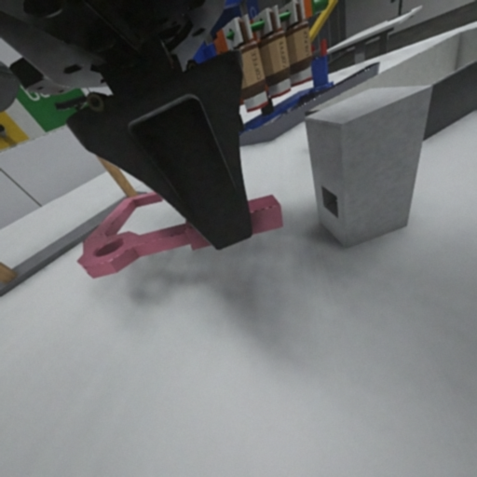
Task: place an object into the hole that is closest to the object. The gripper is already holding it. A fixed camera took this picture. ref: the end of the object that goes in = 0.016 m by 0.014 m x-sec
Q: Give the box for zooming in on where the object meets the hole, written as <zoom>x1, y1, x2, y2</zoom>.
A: <zoom>210, 120, 350, 260</zoom>
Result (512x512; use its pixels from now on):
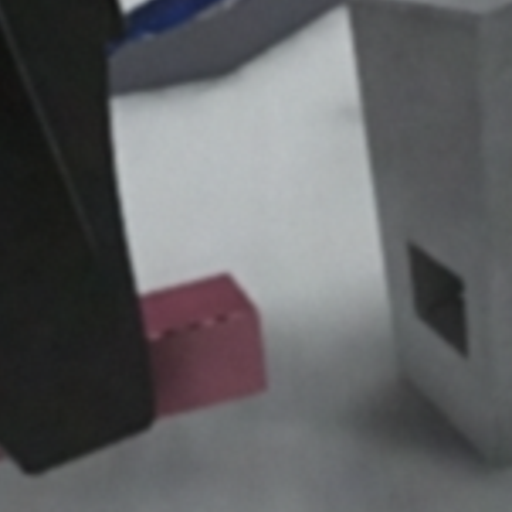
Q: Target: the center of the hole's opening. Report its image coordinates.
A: [437, 298]
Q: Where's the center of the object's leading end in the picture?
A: [248, 329]
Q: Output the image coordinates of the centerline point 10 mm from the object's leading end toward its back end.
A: [186, 345]
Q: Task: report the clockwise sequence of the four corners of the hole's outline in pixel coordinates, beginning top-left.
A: [406, 238], [463, 279], [469, 362], [415, 314]
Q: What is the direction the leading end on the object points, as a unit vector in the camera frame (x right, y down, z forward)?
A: [0.97, -0.25, 0.00]
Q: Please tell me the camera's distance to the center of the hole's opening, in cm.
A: 12.9 cm
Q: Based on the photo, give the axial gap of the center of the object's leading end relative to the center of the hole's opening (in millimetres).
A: 29.7 mm
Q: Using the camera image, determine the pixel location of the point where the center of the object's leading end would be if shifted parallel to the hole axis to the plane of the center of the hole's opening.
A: [431, 255]
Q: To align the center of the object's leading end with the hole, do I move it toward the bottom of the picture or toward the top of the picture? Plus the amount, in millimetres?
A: Down, 6.6 mm
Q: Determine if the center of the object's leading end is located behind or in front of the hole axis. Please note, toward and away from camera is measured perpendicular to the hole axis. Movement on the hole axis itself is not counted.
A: In front
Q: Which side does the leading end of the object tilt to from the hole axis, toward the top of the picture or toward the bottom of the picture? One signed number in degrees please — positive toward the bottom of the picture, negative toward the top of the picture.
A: 7
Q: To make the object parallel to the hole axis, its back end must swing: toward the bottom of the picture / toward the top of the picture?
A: Down
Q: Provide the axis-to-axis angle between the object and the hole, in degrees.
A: 9 degrees
